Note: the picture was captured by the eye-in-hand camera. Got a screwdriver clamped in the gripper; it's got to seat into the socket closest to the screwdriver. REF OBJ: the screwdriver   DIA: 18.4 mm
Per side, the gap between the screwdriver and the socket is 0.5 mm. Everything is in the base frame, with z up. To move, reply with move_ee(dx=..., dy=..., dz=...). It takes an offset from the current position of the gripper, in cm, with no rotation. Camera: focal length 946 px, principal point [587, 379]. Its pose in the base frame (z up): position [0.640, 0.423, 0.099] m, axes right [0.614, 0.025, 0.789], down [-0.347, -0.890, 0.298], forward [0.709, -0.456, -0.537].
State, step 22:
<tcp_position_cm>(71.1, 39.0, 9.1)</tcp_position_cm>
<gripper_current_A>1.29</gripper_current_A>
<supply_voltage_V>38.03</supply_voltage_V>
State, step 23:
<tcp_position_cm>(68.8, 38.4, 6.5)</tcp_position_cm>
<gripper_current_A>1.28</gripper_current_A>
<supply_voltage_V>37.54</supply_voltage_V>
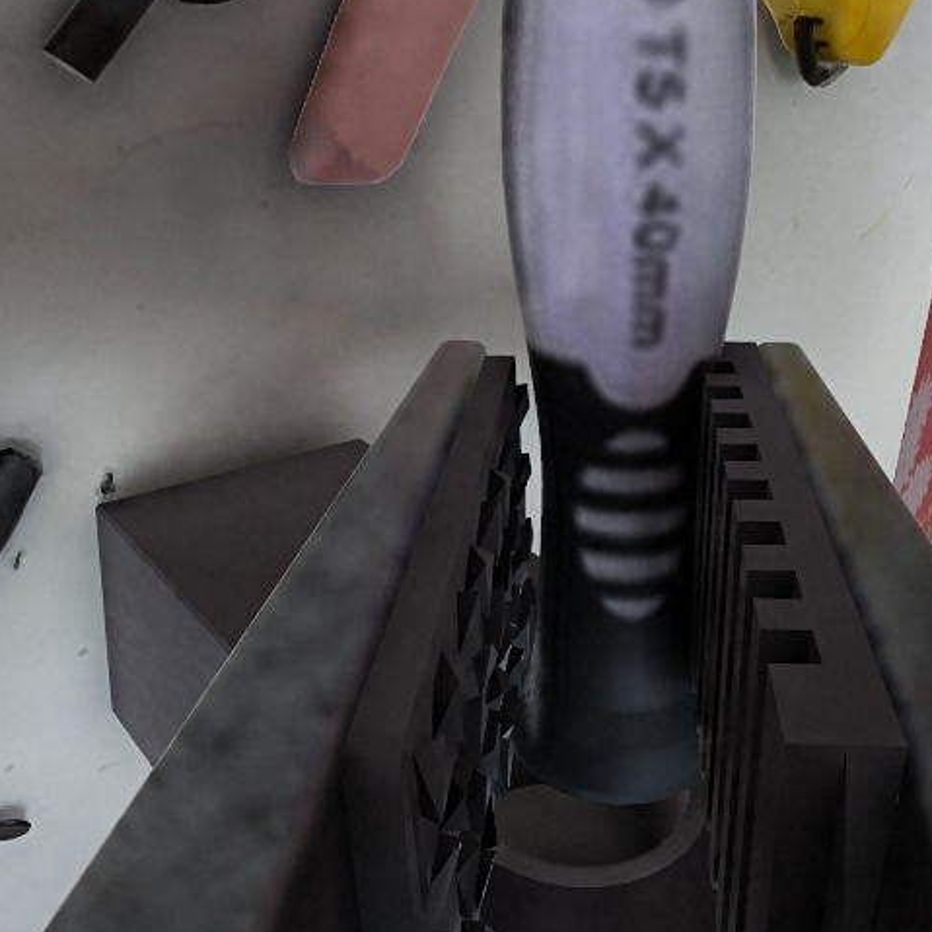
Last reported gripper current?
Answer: 1.28 A
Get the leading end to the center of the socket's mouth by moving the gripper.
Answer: move_ee(dx=-0.2, dy=-0.4, dz=-0.3)
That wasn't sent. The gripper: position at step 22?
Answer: (71.1, 39.0, 9.1)
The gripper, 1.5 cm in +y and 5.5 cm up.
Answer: move_ee(dx=0.0, dy=1.5, dz=5.5)
